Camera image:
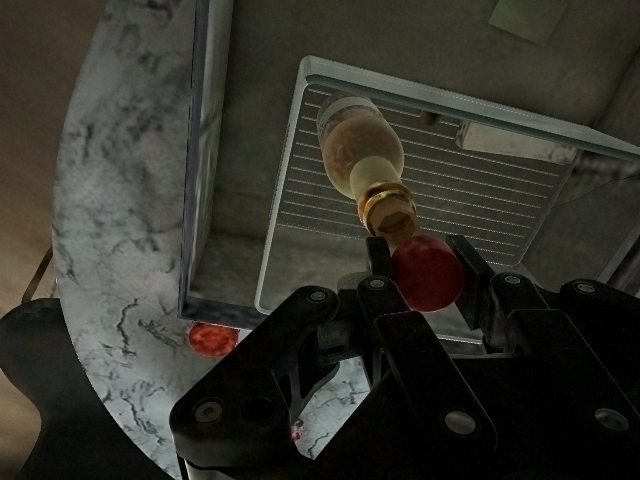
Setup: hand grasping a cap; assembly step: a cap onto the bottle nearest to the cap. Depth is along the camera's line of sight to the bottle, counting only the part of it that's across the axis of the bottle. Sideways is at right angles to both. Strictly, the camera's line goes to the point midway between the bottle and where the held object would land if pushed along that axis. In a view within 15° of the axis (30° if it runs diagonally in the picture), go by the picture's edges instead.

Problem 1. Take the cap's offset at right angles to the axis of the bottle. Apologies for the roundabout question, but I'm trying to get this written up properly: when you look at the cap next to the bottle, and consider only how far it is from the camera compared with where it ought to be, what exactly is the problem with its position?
It's too far from the camera
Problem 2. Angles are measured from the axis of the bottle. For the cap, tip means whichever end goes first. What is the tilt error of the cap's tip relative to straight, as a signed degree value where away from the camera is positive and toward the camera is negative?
+10°
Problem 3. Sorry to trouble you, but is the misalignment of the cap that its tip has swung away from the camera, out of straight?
Yes
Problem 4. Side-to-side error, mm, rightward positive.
2.4 mm
